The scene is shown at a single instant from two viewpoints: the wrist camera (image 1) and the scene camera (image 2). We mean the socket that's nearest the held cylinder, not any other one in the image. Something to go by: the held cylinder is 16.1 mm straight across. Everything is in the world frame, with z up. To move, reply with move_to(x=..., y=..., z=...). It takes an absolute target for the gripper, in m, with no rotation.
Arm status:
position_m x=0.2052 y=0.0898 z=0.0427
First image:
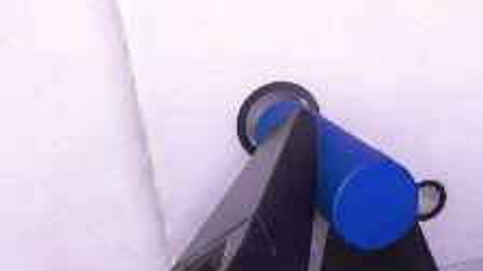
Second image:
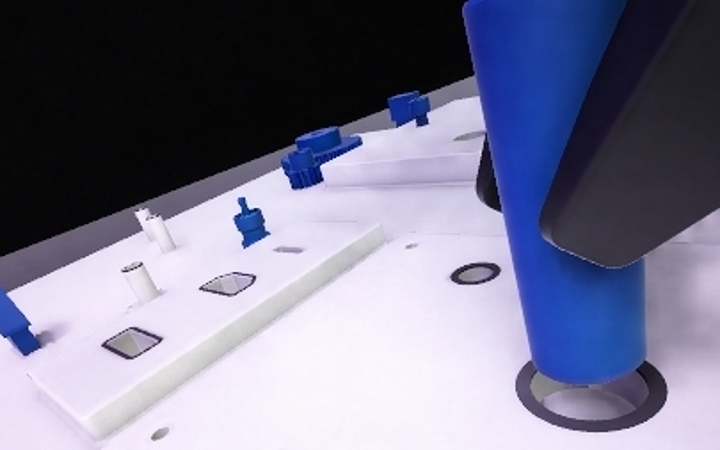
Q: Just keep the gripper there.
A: move_to(x=0.2052, y=0.0898, z=0.0427)
